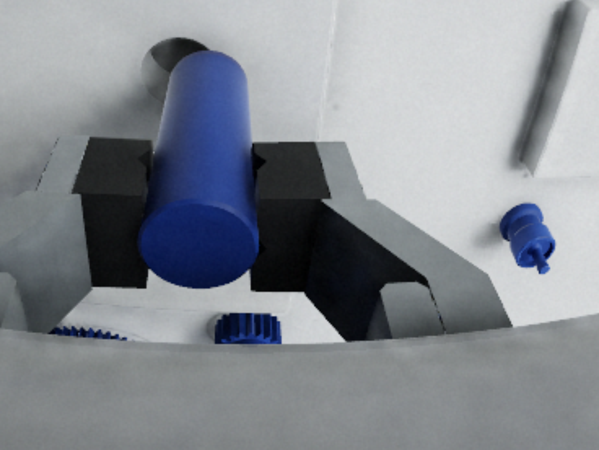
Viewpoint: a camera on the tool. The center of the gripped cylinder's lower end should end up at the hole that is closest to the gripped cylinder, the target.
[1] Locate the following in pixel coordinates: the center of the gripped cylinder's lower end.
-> [208, 85]
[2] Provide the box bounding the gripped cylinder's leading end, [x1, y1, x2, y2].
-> [169, 49, 247, 120]
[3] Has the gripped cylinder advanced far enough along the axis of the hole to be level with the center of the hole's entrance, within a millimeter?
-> No
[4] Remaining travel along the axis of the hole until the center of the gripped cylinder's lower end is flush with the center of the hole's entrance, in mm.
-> 4.5 mm
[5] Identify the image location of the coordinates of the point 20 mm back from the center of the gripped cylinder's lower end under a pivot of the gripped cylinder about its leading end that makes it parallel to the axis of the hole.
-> [204, 143]
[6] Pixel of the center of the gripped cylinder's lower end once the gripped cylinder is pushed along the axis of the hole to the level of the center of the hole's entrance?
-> [209, 75]
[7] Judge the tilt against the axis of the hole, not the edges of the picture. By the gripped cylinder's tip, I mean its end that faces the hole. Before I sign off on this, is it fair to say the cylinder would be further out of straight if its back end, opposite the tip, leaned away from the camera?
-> No
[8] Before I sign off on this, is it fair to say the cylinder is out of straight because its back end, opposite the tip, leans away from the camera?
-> No
